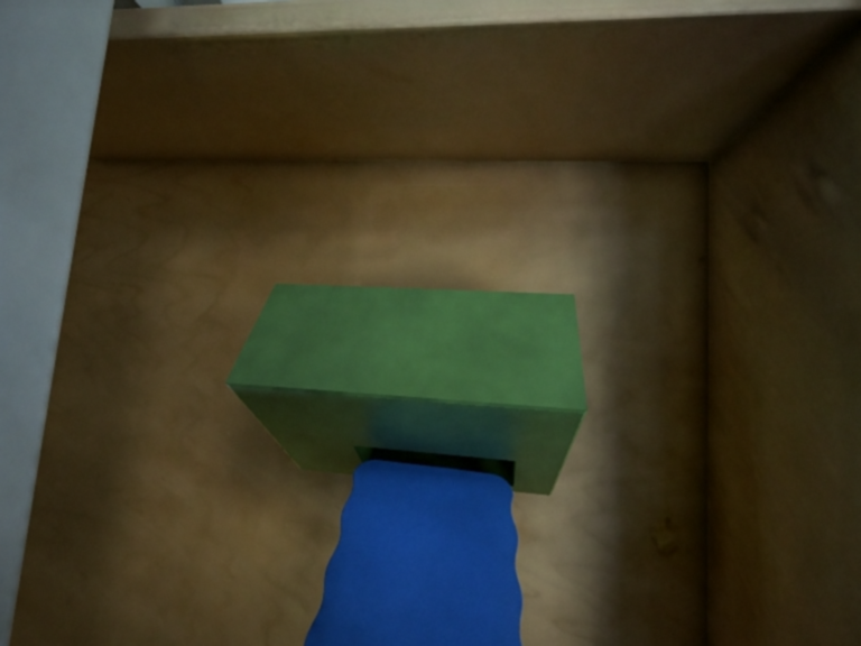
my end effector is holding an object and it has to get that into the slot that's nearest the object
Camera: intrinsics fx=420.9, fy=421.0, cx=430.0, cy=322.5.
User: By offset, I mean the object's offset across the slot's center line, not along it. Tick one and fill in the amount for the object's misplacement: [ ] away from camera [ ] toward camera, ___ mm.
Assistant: Away from camera, 5.6 mm
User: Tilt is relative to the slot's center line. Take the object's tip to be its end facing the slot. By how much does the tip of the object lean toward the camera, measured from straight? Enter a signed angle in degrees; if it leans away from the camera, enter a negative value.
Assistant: -18°
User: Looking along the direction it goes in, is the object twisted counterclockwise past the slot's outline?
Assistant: No.
